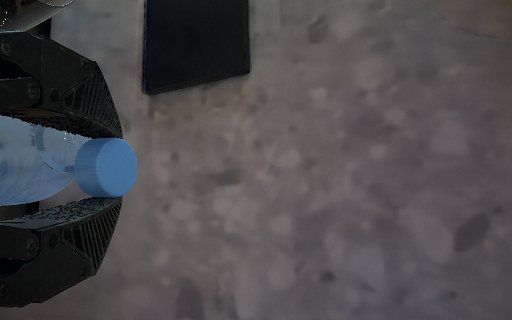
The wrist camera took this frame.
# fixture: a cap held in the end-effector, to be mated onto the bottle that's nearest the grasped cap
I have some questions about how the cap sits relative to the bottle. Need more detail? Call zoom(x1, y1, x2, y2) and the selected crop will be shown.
zoom(0, 100, 190, 290)
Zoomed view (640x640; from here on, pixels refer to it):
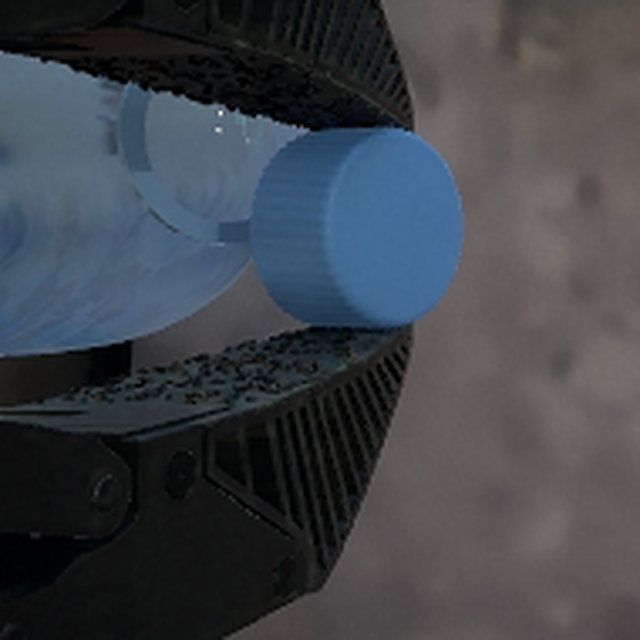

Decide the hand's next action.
Tilt the cap's rear end 6° toward the top of the picture and 3° nearer to the camera, pivoting on its leading end. Move the cap 16 mm toward the top of the picture and 3 mm nearer to the camera. Then push it straight on.
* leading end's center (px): [328, 228]
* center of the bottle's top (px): [267, 133]
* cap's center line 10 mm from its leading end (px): [380, 227]
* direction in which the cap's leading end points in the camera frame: [-0.94, 0.02, 0.34]
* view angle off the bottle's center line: 41°
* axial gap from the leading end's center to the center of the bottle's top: 5 mm
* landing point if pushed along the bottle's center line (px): [304, 231]
